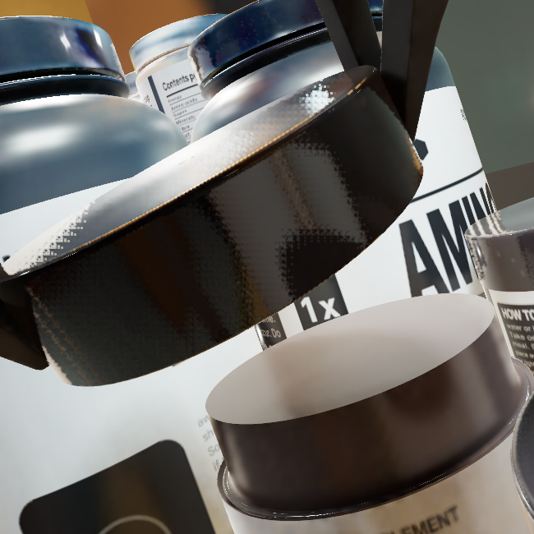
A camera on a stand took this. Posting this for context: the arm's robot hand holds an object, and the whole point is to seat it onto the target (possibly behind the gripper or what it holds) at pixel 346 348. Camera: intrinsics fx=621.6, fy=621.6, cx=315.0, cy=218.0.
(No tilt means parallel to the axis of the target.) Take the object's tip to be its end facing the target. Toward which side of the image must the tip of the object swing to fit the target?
Left
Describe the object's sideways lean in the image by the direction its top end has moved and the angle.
Left, 10°
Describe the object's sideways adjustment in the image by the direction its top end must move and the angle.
Right, 10°
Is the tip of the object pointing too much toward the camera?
No
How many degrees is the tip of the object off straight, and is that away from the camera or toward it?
11°, away from the camera
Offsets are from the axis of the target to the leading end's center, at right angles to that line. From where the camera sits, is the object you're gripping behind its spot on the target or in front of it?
In front
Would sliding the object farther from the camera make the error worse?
No
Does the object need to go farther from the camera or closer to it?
Farther from the camera, by 26.9 mm.
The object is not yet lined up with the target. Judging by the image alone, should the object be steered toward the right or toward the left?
Toward the right
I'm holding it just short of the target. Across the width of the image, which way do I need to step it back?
To the right.
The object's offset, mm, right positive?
-17.2 mm
